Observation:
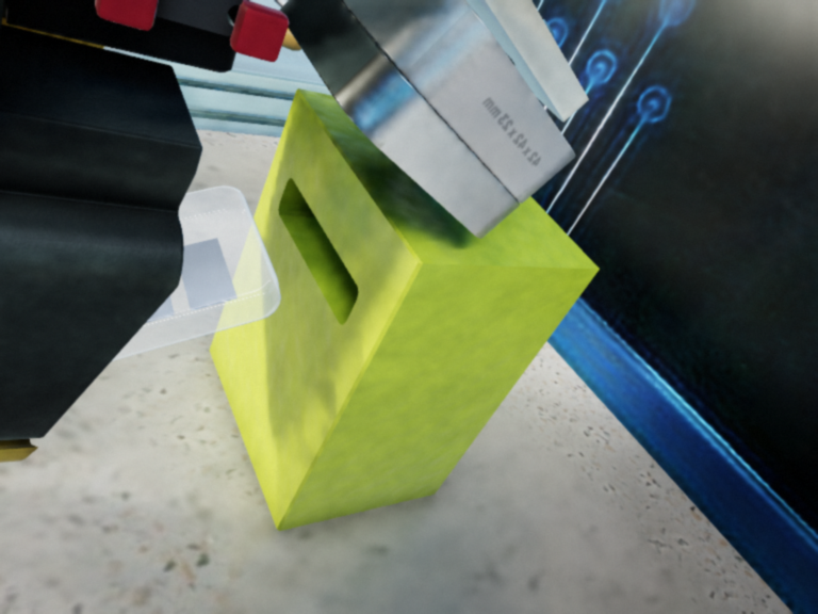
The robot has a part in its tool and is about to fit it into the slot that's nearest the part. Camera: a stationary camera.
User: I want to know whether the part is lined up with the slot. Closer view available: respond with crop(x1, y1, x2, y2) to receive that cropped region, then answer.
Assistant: crop(160, 130, 410, 380)
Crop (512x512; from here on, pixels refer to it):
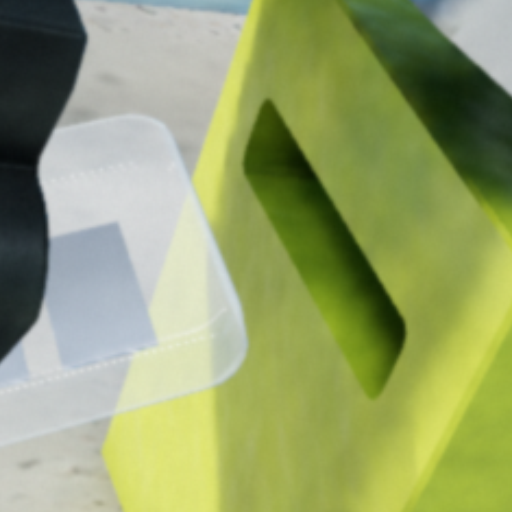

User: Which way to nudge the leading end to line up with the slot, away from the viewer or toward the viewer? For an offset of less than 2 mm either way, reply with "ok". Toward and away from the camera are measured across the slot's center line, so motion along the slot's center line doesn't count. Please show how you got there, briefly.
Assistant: Leading end at (209, 230), slot at (316, 240)
Gap along the axis ≈ 12.2 mm
Pushed straight in, it lands at (316, 235)
Its miss has a component of 0.6 px away from the viewer
Scale that way ≈ 4.57 px/mm
Offset = 0.6 / 4.57 = 0.1 mm
Answer: ok

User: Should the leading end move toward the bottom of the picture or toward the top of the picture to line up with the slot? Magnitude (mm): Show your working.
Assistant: Leading end at (209, 230), slot at (316, 240)
Gap along the axis ≈ 12.2 mm
Pushed straight in, it lands at (316, 235)
Its miss has a component of 4.8 px toward the top of the picture
Scale that way ≈ 9.49 px/mm
Offset = 4.8 / 9.49 = 0.5 mm
Answer: 0.5 mm down

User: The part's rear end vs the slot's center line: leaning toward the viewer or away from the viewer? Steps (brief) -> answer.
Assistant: If it were straight, the part would be seen about 66° from end-on
It's seen about 84° from end-on
Its rear end leans 84 - 66 = 18° away from the viewer, so its leading end points toward the viewer
Answer: away

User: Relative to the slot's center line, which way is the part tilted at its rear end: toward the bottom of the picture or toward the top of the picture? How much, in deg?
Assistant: 17° down

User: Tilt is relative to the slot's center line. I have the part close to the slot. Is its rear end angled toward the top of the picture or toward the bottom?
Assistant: Bottom

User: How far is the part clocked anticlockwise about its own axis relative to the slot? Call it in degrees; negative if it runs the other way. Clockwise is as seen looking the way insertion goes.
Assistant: 1

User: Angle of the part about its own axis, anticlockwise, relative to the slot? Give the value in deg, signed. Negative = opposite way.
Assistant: 1
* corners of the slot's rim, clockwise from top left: (266, 91), (411, 331), (373, 409), (239, 165)
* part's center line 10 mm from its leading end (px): (109, 255)
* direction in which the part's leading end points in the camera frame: [0.92, -0.27, 0.28]
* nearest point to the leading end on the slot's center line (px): (209, 235)
